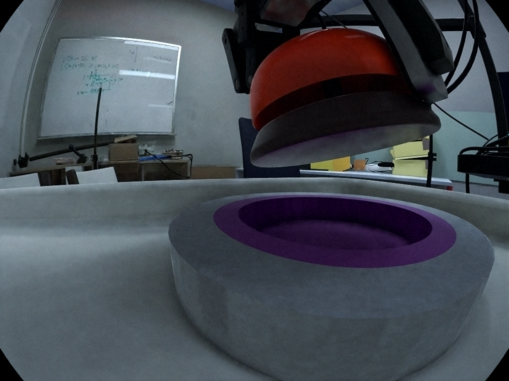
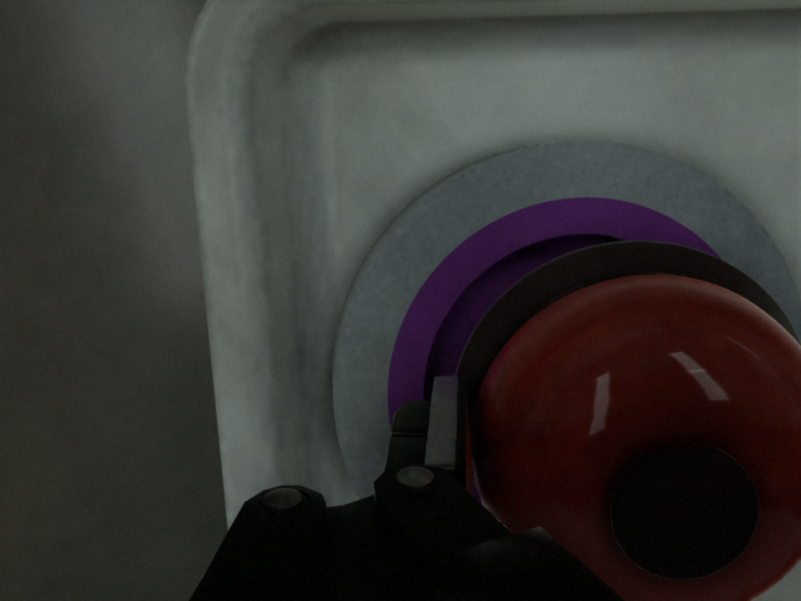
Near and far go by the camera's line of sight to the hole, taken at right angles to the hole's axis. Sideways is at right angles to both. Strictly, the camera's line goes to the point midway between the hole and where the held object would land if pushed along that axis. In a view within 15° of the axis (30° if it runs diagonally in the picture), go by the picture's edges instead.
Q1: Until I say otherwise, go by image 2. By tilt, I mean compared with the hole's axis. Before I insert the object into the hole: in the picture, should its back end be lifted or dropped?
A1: Lifted
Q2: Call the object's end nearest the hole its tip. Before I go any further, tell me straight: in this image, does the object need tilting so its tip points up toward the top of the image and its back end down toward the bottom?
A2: No
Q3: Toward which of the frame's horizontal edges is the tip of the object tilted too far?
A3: Toward the top edge
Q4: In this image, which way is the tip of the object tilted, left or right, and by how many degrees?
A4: Right, 9 degrees
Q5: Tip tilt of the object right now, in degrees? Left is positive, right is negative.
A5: -9°
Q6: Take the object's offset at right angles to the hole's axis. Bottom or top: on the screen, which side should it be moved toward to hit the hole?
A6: bottom
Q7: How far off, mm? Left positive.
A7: -2.3 mm
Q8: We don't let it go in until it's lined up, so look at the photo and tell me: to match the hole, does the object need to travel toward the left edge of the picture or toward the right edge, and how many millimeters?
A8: Toward the left edge, 2.3 mm
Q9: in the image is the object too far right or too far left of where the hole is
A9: too far right
